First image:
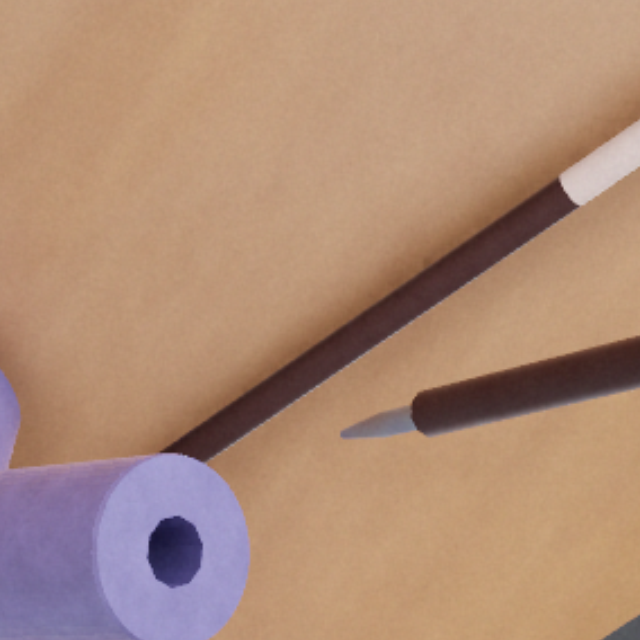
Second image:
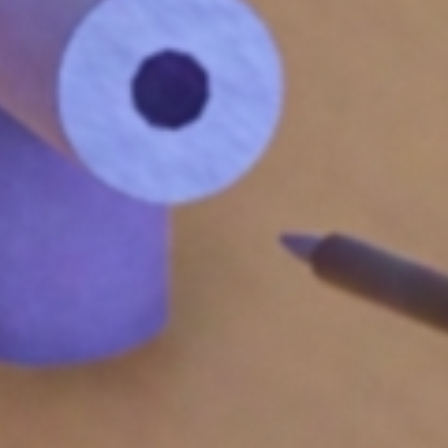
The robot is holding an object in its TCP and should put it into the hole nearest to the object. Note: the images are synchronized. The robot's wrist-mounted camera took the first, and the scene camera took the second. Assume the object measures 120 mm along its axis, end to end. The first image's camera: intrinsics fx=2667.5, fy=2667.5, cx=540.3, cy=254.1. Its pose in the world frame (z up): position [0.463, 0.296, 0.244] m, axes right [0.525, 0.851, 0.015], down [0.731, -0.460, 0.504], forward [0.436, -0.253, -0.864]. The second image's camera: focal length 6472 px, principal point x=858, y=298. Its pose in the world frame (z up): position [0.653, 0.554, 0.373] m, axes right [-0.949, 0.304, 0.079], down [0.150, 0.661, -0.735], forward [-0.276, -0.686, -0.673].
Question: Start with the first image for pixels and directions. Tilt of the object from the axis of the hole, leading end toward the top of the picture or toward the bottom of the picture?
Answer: down
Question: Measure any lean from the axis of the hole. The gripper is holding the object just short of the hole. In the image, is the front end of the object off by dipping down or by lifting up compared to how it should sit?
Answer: down
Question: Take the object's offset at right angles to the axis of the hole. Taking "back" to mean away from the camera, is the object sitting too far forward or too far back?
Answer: too far back
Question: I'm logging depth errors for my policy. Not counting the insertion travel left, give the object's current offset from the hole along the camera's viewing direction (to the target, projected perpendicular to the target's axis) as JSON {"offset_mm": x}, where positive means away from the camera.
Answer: {"offset_mm": 4}
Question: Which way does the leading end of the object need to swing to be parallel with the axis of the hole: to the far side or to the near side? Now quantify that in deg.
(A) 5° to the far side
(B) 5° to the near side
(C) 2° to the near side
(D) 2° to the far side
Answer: B
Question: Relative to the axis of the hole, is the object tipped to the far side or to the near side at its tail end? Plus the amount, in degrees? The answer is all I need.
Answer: 5° to the near side
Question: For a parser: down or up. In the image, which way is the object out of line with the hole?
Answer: up
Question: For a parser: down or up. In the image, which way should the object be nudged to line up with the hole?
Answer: down
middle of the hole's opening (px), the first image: x=175, y=551
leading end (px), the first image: x=340, y=435
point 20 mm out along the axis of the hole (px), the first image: x=329, y=542
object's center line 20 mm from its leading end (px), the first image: x=493, y=397
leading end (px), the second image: x=280, y=238
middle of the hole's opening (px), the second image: x=170, y=89
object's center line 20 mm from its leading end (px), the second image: x=374, y=275
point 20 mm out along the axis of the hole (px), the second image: x=226, y=126
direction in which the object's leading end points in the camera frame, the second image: [-0.41, -0.14, 0.90]
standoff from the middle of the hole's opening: 18 mm
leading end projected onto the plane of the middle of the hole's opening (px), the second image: x=230, y=202
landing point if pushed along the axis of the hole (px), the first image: x=206, y=449
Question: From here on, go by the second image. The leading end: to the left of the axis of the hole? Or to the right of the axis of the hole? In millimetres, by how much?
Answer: 4 mm right
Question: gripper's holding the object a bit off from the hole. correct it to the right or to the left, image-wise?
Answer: to the left
